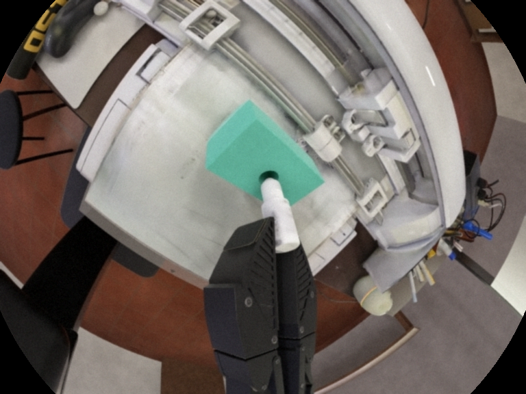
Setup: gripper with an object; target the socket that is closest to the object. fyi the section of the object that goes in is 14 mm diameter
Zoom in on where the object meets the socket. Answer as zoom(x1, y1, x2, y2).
zoom(240, 150, 340, 250)
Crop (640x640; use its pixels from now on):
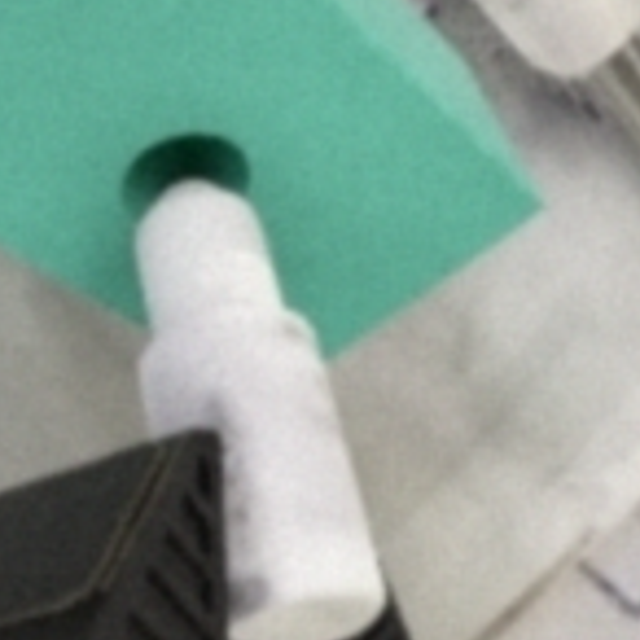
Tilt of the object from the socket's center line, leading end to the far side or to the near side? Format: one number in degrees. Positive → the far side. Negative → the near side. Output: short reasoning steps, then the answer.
Leading end at (187, 197)
50 mm back along its center line: (287, 611)
If it were straight, that would be at (297, 580)
The difference has a component of 31.2 px to the far side
At about 4.87 px/mm, that's 31.2 / 4.87 = 6.4 mm
Its back end leans asin(6.4 / 50) = 7° that way, so its leading end points to the near side
=> -7
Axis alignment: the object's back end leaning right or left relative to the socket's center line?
left
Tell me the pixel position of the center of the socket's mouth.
(186, 184)
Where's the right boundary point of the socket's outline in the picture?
(249, 165)
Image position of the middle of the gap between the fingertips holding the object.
(172, 501)
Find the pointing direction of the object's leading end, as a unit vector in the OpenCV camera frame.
[-0.17, -0.81, 0.55]
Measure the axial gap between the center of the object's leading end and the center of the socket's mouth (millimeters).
1.9
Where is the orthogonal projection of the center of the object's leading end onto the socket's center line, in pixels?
(189, 195)
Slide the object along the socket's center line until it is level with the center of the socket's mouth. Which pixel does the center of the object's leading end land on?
(184, 185)
